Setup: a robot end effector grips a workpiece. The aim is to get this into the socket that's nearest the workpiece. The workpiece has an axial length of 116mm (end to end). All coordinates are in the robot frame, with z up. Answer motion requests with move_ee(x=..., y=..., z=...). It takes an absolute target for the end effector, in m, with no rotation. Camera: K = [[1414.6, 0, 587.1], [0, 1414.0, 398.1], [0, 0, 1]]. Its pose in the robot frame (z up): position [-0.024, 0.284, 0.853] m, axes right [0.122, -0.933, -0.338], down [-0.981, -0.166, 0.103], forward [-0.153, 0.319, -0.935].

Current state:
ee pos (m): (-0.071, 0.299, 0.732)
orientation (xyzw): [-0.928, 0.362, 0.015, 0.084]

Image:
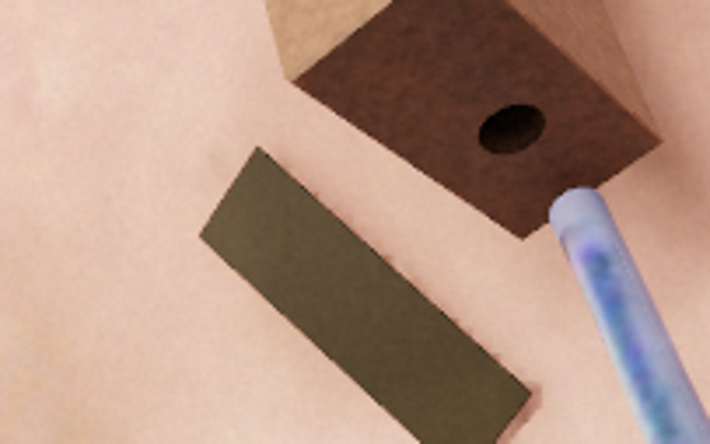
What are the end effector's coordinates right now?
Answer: (-0.071, 0.299, 0.732)
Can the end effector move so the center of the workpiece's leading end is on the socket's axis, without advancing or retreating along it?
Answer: move_ee(x=-0.066, y=0.302, z=0.744)
